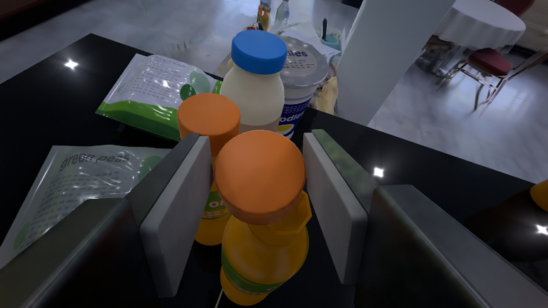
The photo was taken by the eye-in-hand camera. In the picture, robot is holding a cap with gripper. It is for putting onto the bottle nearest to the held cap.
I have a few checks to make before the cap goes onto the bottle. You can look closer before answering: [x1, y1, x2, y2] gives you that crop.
[140, 90, 330, 280]
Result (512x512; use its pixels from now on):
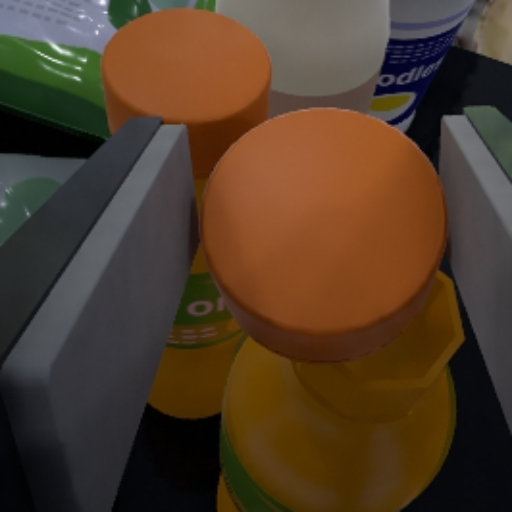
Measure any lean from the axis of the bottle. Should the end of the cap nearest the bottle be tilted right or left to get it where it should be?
left
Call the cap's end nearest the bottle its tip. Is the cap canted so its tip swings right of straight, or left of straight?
Right
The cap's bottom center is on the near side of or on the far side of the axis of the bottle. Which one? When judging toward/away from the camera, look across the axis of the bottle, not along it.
Far side
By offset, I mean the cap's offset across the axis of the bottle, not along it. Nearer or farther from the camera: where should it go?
nearer
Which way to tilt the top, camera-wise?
Away from the camera.
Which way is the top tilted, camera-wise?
Toward the camera.
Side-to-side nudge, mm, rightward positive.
11.4 mm
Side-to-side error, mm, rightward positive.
-11.4 mm
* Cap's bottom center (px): x=326, y=256
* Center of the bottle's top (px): x=383, y=310
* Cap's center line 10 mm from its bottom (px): x=325, y=231
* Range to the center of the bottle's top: 10.6 cm
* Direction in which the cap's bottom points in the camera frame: [-0.04, 0.45, 0.89]
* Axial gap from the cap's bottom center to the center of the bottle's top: 7.7 mm
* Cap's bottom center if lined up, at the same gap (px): x=395, y=287
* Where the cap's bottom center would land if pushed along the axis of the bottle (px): x=319, y=279
